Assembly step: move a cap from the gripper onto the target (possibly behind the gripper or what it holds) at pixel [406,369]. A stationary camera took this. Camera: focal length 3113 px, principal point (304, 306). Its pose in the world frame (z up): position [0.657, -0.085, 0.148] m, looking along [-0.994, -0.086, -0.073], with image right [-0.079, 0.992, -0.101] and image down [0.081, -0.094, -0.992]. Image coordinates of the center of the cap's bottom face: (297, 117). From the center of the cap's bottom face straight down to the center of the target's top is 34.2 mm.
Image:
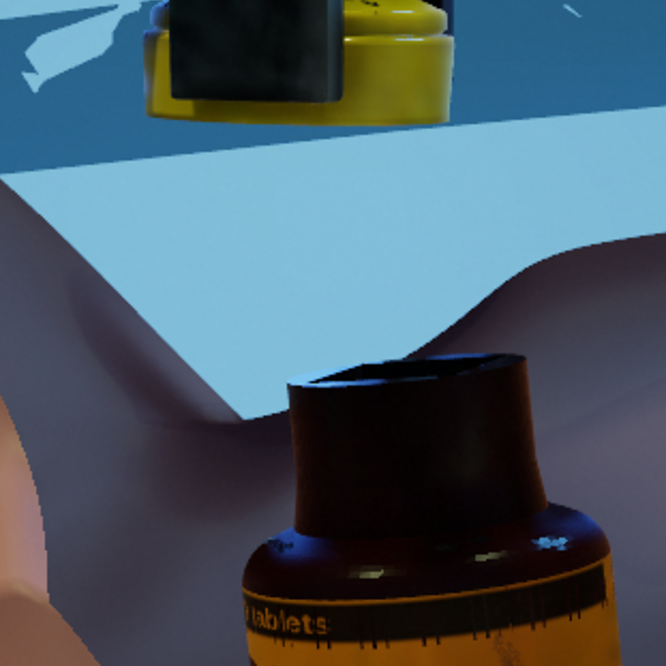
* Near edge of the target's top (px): (409, 381)
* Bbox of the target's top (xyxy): [286, 353, 526, 386]
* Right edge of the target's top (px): (527, 357)
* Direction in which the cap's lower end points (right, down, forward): [-0.02, 0.99, 0.11]
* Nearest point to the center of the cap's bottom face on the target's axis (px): (380, 109)
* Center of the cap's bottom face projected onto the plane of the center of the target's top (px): (323, 374)
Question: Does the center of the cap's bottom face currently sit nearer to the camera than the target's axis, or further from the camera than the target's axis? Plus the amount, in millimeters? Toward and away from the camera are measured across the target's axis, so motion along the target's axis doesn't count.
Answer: Hard to tell from this view: somewhere between 4.0 mm nearer and 8.0 mm further. I'd look again from closer, or from another side.
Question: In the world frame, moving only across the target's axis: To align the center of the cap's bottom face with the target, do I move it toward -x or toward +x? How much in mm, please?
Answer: Unclear from this view: somewhere between 4.0 mm -x and 8.0 mm +x. A closer look or another angle would help.
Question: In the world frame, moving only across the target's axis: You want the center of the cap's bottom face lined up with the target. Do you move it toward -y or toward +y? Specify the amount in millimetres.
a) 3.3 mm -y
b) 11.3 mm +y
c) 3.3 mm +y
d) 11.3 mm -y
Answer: b
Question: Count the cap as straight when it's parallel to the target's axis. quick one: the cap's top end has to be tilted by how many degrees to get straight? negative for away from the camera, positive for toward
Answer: -2°
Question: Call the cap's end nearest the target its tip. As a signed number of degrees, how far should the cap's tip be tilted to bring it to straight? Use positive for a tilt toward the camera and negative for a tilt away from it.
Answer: +2°
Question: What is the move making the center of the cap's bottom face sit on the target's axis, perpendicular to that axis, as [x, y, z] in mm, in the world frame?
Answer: [3.4, 11.3, 0.0]
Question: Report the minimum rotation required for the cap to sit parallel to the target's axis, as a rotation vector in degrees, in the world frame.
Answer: [7, -1, 0]
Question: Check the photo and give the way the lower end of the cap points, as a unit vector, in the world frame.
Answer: [-0.03, -0.12, -0.99]
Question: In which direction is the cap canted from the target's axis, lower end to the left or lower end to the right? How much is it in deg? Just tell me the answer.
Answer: Left, 7 deg
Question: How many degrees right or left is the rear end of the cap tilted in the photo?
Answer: 7° right.
